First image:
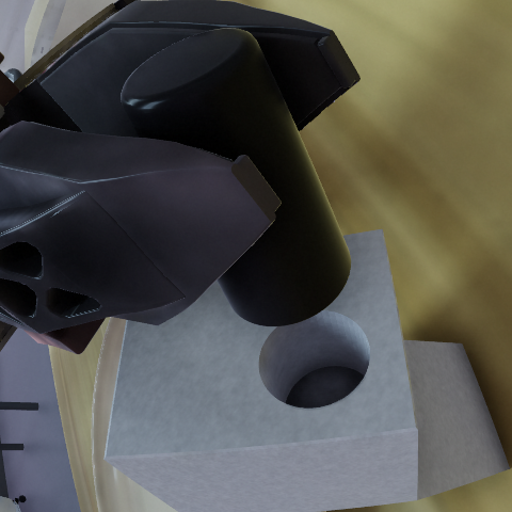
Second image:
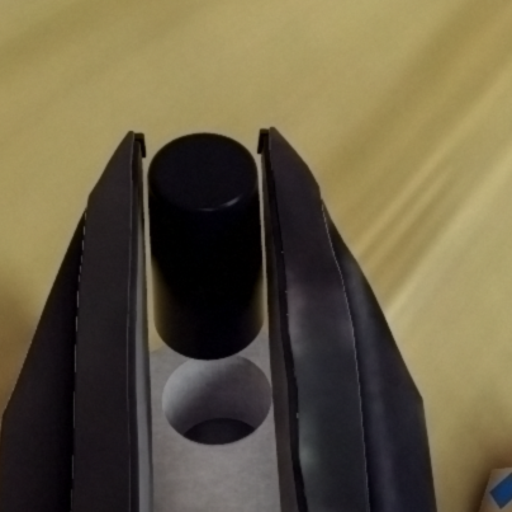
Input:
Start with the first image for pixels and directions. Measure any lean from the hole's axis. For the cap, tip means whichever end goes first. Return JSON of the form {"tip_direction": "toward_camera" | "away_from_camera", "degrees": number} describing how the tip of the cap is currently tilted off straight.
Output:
{"tip_direction": "toward_camera", "degrees": 4}
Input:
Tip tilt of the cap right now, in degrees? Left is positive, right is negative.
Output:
-5°
